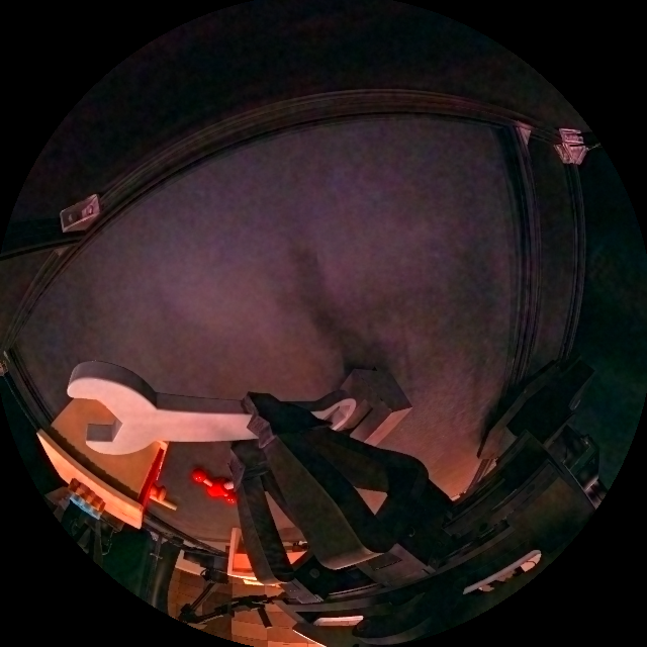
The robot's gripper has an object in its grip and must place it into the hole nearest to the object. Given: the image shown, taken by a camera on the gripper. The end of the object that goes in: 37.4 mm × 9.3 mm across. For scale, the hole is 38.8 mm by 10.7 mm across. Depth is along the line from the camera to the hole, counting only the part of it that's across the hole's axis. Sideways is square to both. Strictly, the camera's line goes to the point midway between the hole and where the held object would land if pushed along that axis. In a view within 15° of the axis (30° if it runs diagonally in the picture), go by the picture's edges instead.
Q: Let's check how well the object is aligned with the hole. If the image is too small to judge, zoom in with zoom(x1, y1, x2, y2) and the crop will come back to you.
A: zoom(180, 260, 450, 530)
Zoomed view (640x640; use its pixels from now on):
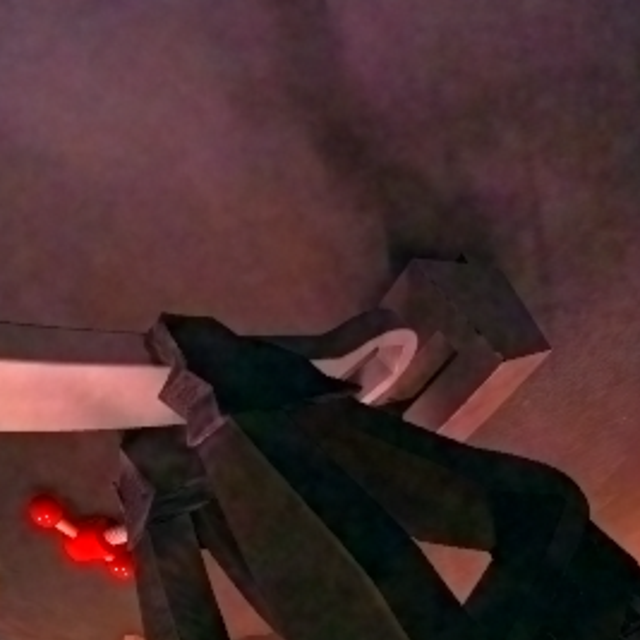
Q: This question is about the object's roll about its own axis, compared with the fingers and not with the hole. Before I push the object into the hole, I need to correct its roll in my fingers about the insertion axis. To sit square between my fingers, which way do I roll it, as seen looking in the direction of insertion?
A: Clockwise
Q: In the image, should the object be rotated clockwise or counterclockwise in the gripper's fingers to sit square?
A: clockwise
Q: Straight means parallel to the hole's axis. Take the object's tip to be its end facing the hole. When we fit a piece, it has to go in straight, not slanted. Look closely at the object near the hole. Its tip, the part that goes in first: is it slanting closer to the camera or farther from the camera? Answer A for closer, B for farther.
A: B
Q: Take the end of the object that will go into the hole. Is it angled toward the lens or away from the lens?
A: Away from the lens
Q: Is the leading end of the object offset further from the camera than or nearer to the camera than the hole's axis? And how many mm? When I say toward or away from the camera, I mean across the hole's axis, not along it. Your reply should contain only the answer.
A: further, 0.1 mm
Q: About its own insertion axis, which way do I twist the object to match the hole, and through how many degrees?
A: Clockwise, through 4.0 degrees.
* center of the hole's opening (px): [412, 382]
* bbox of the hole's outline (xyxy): [370, 329, 459, 430]
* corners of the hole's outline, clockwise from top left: [438, 329], [459, 353], [387, 430], [370, 406]
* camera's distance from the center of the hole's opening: 17.9 cm
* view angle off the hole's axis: 36.8°
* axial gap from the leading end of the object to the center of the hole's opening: 7.3 mm
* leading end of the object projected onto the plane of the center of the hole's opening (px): [408, 359]
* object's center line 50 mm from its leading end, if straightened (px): [268, 373]
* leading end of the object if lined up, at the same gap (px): [398, 385]
